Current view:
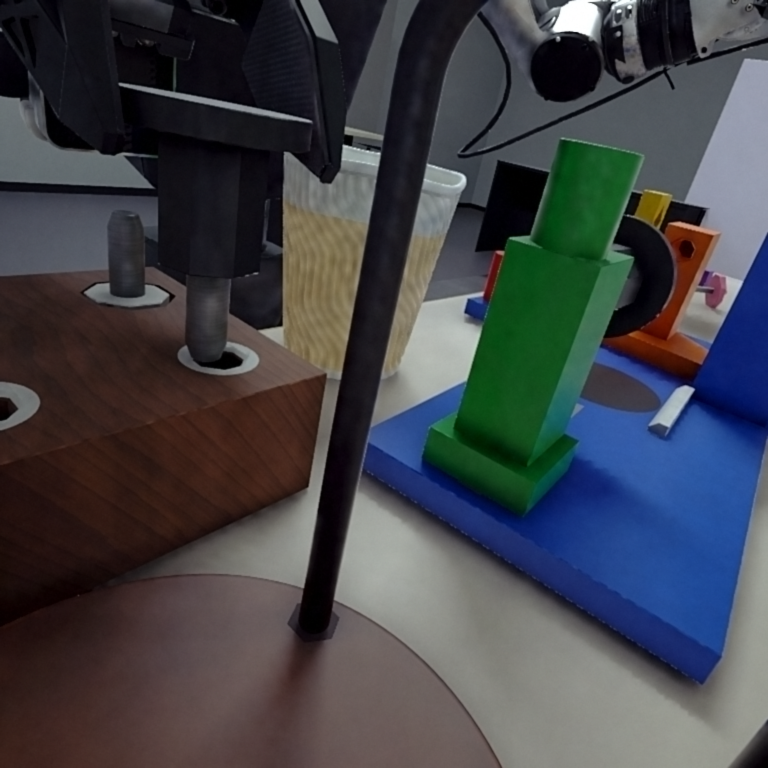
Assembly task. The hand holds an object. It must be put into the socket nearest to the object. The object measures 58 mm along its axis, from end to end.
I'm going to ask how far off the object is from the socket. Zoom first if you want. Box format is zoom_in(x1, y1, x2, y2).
zoom_in(90, 210, 310, 430)
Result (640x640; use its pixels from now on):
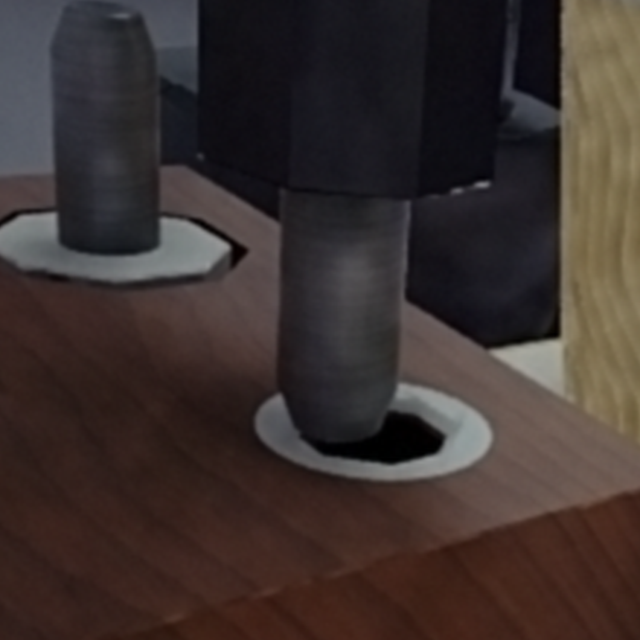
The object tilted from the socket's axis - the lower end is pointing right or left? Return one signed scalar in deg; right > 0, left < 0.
0
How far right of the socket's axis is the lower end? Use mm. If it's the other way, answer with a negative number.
-3.3
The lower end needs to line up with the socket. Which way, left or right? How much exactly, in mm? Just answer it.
3.3 mm right
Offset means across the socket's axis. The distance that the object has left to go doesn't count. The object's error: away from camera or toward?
Toward the camera.
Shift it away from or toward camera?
Away
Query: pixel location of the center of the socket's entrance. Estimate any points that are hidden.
[375, 427]
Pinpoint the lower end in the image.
[336, 425]
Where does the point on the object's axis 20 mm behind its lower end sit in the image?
[345, 203]
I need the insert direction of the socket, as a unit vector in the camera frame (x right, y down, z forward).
[-0.19, 0.88, 0.44]
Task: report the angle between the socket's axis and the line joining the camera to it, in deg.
65
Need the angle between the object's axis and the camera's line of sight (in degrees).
65
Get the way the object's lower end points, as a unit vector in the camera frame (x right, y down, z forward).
[-0.18, 0.88, 0.43]
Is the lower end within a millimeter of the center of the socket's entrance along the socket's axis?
Yes
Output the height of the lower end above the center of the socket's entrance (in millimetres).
0.5
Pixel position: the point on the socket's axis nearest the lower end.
[375, 422]
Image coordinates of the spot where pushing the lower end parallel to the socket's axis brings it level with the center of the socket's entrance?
[336, 430]
